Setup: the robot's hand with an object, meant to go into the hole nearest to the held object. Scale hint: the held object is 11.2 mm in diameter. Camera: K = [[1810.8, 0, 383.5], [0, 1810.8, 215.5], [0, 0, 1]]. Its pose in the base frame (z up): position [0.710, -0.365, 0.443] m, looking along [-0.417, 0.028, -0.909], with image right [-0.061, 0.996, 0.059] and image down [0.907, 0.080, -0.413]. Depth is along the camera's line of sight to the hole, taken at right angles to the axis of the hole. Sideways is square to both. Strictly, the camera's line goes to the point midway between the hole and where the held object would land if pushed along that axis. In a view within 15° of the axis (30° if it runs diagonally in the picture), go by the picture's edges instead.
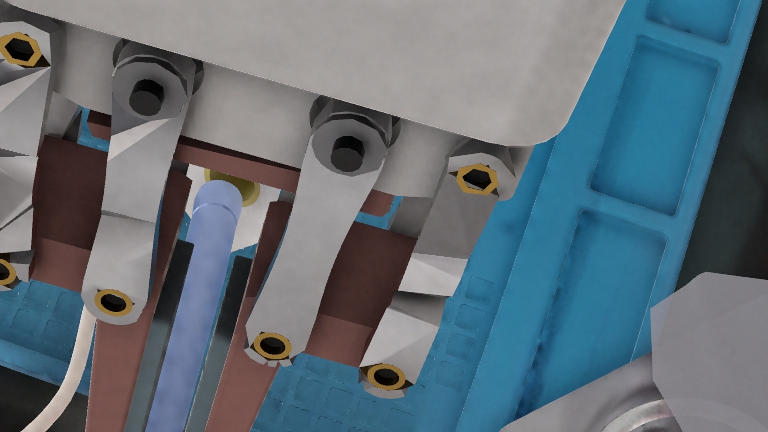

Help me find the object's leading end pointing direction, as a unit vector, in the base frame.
[-0.85, 0.03, -0.53]

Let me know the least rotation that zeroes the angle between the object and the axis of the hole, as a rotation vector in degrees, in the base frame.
[10, 5, -16]

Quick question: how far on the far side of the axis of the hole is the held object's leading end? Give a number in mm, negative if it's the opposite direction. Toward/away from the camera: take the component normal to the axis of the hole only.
0.1

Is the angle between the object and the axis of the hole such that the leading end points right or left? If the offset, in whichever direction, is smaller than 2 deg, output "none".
Left

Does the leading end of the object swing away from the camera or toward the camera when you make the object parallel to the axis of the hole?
Toward

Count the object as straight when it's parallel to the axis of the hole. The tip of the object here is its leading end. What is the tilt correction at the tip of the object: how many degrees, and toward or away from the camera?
14.0° toward the camera

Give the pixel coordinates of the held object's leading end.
(219, 196)

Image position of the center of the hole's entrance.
(231, 181)

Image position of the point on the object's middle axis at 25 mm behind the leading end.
(205, 257)

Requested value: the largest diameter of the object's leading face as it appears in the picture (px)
47

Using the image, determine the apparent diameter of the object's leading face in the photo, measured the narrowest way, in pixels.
39

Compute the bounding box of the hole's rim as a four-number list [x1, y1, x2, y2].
[209, 159, 254, 202]

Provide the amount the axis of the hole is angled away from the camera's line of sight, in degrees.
44.0

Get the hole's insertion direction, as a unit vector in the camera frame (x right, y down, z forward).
[0.38, -0.55, 0.74]

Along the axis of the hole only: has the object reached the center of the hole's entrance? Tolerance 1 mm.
No

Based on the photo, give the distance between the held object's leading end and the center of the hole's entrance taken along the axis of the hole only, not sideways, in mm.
6.5

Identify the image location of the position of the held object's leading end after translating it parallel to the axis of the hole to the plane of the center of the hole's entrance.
(232, 181)

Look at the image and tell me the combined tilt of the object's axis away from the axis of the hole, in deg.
19.7
